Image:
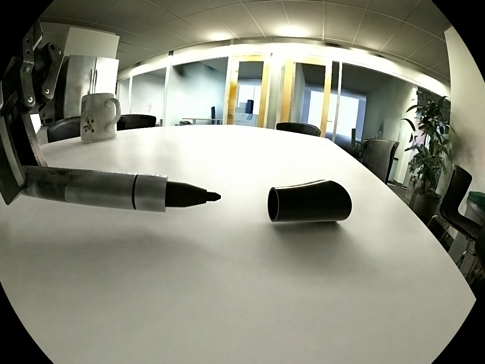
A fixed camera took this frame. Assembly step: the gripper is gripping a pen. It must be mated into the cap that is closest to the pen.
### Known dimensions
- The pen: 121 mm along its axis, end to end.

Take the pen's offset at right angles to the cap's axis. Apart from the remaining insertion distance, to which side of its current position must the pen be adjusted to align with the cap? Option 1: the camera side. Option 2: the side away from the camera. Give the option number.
1

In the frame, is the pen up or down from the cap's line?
It's up from the line in the frame.

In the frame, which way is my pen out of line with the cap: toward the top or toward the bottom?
top

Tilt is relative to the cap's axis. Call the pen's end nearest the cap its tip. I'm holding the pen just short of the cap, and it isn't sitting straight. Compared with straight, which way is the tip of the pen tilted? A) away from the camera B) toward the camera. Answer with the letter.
A

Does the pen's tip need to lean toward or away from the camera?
It needs to lean toward the camera.

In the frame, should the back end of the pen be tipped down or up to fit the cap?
down

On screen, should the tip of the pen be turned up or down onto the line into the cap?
up

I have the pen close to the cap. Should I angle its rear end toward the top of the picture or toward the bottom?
Bottom
